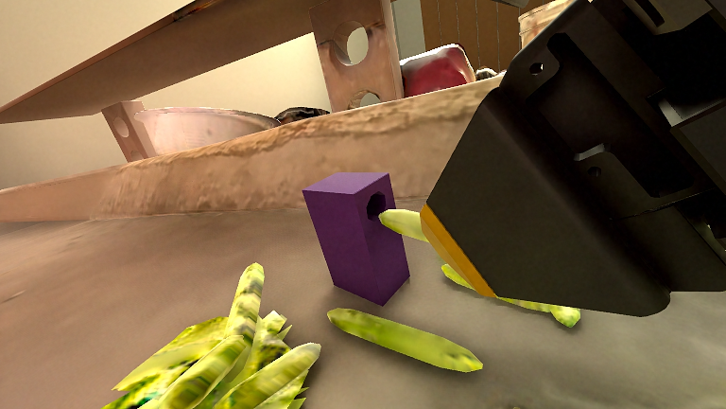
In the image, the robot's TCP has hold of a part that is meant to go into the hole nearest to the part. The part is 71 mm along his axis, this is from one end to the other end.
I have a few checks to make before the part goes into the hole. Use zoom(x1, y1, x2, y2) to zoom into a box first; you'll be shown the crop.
zoom(330, 170, 430, 270)
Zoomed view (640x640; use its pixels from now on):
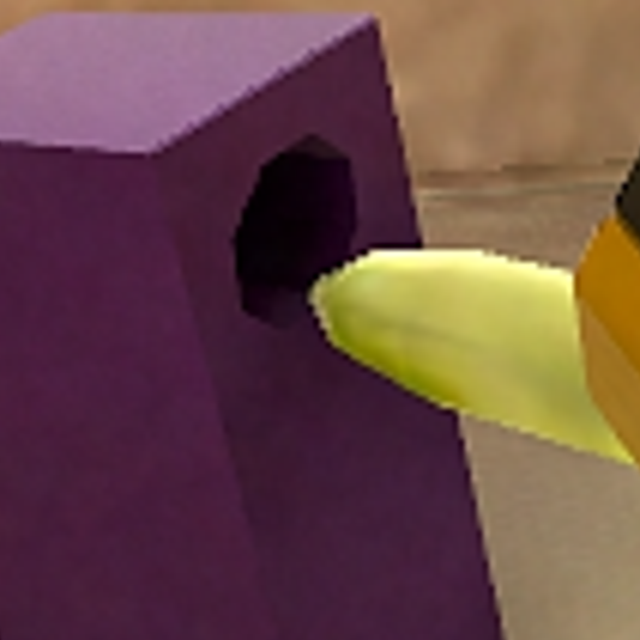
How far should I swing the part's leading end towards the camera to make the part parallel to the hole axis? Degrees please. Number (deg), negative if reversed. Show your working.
Leading end at [317, 290]
20 mm back along its center line: [518, 344]
If it were straight, that would be at [514, 319]
The difference has a component of 9.3 px further from the camera
At about 6.87 px/mm, that's 9.3 / 6.87 = 1.4 mm
Its rear end leans asin(1.4 / 20) = 4° that way, so its leading end points nearer to the camera
Answer: -4
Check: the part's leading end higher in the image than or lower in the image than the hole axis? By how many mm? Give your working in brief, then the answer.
Leading end at [317, 290], hole at [298, 232]
Gap along the axis ≈ 1.0 mm
Pushed straight in, it lands at [308, 289]
Its miss has a component of 55.4 px toward the bottom of the picture
Scale that way ≈ 11.68 px/mm
Offset = 55.4 / 11.68 = 4.7 mm
Answer: lower, 4.7 mm
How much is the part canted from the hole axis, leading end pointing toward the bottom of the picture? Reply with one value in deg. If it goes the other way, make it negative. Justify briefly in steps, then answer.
Leading end at [317, 290]
20 mm back along its center line: [518, 344]
If it were straight, that would be at [514, 319]
The difference has a component of 24.5 px toward the bottom of the picture
At about 12.8 px/mm, that's 24.5 / 12.8 = 1.9 mm
Its rear end leans asin(1.9 / 20) = 5° that way, so its leading end points toward the top of the picture
Answer: -5
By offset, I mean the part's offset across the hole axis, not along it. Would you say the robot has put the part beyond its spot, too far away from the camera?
Yes
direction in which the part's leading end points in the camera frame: [-0.76, -0.19, 0.62]
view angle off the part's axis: 55 deg
